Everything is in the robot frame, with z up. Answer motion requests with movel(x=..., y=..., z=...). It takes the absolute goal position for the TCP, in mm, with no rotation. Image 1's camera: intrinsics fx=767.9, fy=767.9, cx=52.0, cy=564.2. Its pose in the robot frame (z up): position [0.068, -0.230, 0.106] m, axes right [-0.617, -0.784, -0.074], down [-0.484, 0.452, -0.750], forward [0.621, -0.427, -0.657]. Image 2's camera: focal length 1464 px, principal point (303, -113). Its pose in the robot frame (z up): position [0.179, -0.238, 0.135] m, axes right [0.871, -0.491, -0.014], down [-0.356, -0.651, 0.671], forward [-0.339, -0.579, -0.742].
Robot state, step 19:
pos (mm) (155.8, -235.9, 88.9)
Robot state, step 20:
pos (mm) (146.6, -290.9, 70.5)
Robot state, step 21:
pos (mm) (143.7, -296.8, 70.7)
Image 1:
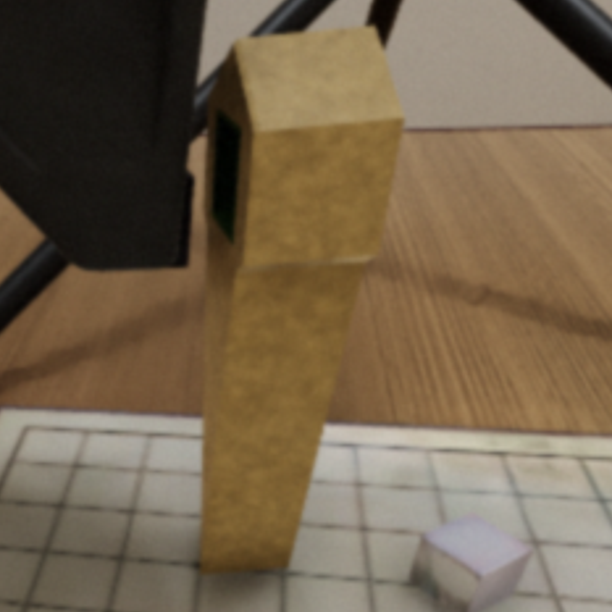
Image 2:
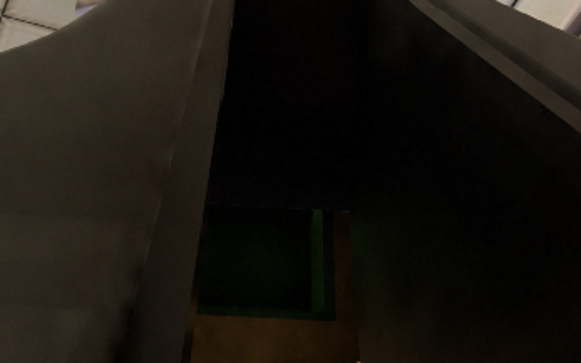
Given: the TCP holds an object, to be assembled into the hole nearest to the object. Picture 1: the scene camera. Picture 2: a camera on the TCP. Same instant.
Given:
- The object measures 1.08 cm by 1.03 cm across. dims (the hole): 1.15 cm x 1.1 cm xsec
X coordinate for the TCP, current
143.7 mm

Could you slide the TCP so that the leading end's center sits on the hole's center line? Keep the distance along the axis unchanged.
movel(x=141.9, y=-295.5, z=75.0)
